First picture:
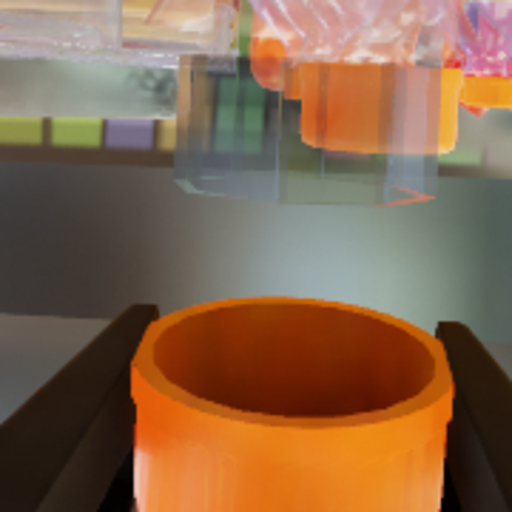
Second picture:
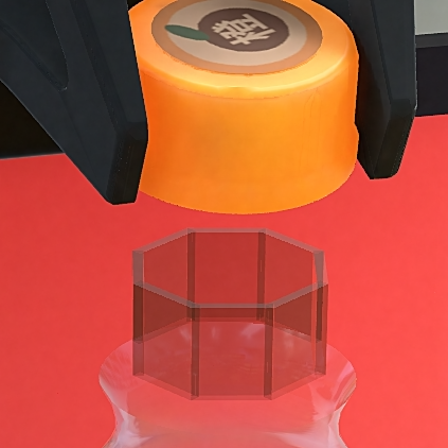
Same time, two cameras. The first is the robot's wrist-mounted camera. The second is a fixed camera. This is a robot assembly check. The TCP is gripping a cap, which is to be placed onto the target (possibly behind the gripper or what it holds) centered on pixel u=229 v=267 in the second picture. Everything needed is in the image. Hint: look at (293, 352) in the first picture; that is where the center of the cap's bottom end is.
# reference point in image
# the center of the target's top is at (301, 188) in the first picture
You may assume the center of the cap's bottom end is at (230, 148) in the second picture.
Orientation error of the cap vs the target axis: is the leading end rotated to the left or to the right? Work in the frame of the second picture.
Left
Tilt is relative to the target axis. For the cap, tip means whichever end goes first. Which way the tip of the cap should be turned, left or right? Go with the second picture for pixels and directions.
It should be turned to the right.
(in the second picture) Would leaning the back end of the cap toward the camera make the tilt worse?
Yes
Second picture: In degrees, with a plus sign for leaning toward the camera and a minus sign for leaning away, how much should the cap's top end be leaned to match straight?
-7°
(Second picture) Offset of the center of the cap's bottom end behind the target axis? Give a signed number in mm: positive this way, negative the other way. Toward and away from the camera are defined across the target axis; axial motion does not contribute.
0.5
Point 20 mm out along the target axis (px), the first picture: (291, 391)
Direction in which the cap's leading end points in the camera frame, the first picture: [0.05, -0.99, -0.11]
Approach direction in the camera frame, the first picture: [0.05, -1.00, 0.02]
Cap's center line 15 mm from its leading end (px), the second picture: (236, 42)
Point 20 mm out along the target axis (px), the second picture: (232, 120)
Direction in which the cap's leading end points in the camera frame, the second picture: [-0.09, 0.84, 0.54]
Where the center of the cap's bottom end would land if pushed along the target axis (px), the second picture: (228, 265)
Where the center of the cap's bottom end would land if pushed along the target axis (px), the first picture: (301, 189)
